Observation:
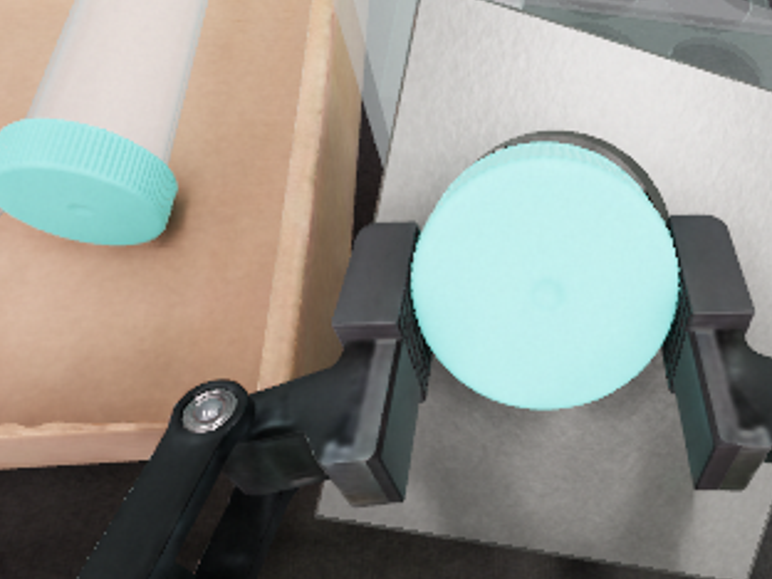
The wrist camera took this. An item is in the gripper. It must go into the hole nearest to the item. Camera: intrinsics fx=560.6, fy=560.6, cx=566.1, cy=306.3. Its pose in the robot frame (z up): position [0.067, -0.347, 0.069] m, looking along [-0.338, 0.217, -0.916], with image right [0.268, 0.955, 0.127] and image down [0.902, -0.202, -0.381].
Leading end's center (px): x=545, y=266
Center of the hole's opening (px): x=557, y=254
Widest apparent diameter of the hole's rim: 239 px
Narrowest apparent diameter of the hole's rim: 236 px
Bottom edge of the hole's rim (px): x=558, y=369
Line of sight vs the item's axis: 16.7°
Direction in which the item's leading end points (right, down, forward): [-0.05, -0.35, 0.93]
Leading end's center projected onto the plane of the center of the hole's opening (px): x=539, y=257

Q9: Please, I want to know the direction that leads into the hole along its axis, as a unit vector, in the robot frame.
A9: [-0.53, 0.13, -0.84]

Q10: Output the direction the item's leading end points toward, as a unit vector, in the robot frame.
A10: [-0.65, 0.23, -0.73]

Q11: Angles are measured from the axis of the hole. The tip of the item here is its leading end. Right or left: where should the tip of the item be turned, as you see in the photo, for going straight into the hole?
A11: left

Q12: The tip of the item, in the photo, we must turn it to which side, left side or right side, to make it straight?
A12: left

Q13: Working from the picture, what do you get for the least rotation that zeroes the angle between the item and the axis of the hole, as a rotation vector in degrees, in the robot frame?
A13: [-5, -9, 2]

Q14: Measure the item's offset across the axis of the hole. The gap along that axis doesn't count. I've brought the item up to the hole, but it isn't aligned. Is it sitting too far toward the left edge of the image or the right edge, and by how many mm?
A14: The left edge, 3.1 mm

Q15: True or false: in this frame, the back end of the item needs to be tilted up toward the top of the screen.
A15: True

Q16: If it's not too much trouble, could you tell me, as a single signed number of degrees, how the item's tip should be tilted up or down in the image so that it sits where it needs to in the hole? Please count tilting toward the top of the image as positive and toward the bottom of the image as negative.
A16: -9.8°
